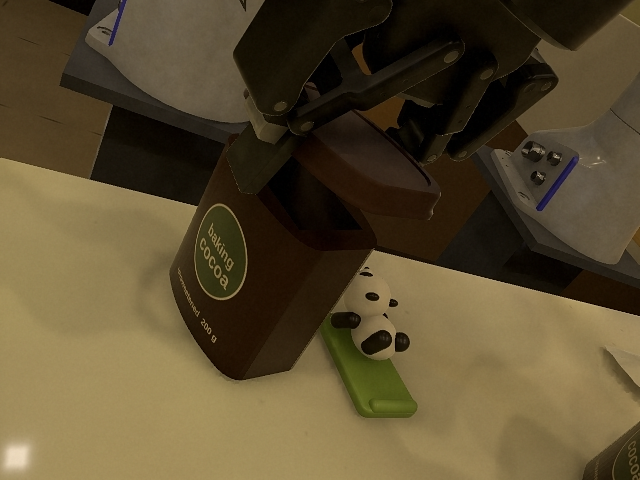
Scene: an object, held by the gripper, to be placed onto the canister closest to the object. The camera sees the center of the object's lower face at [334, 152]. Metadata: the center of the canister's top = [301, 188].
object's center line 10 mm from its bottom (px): [345, 133]
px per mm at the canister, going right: 1.9
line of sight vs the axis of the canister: 62°

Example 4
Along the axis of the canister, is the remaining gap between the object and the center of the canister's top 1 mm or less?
no
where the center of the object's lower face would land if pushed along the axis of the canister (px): [298, 214]
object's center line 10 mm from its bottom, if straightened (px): [344, 133]

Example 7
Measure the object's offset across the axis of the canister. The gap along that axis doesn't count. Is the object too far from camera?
No

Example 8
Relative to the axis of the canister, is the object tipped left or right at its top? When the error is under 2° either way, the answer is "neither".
neither

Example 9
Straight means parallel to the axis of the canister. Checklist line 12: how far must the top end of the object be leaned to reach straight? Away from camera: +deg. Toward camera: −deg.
-6°

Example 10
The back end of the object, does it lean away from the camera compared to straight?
Yes
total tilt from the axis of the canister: 6°
